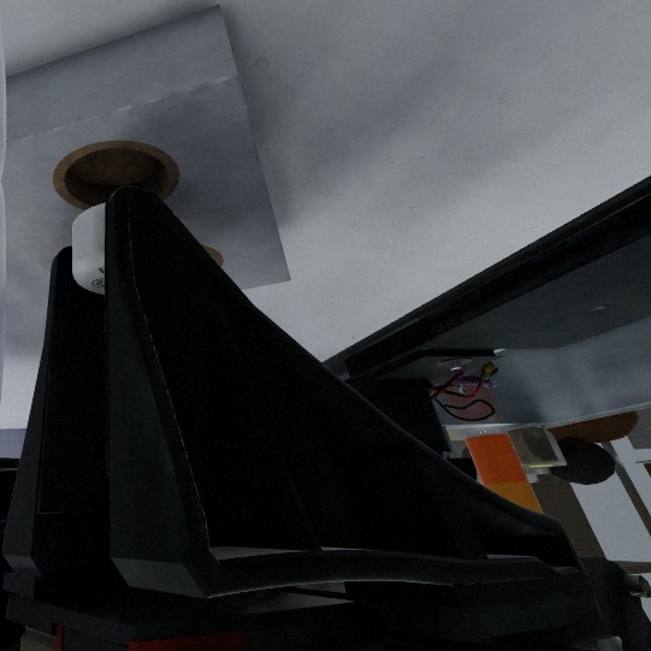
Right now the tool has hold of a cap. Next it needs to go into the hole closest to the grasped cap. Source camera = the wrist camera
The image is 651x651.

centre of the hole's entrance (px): (116, 180)
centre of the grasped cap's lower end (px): (126, 227)
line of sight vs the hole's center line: 55 degrees
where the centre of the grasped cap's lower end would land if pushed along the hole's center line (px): (123, 182)

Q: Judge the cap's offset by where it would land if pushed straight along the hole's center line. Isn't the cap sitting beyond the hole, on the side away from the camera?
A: Yes

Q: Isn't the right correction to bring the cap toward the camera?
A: Yes

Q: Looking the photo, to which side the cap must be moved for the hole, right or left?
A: Left

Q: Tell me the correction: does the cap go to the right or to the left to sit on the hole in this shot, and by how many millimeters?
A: To the left, 2.1 millimeters

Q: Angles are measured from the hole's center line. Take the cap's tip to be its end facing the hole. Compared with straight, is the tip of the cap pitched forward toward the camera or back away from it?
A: The tip is pitched forward toward the camera.
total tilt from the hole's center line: 2 degrees
